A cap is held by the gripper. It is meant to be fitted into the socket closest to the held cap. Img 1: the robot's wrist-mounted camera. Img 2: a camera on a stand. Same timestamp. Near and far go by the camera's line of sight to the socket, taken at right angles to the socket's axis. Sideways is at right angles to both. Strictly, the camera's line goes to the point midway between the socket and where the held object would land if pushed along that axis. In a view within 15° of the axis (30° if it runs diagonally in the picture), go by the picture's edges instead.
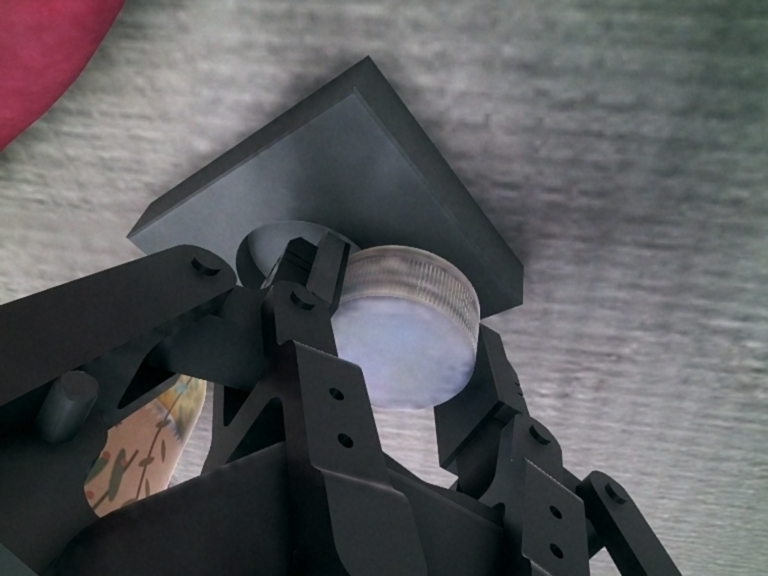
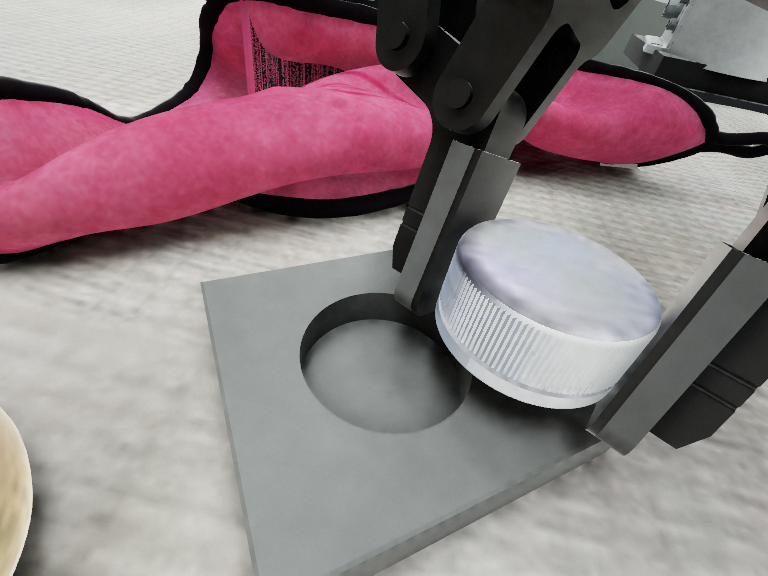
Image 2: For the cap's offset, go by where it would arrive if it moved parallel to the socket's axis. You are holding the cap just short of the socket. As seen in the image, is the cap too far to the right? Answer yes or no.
Yes
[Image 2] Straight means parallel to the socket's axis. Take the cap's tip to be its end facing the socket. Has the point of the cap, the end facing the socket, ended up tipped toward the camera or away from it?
Toward the camera
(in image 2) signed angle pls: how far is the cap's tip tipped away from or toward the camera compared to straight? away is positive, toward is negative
-3.5°
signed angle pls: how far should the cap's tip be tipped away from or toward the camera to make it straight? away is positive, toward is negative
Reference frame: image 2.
+3.5°
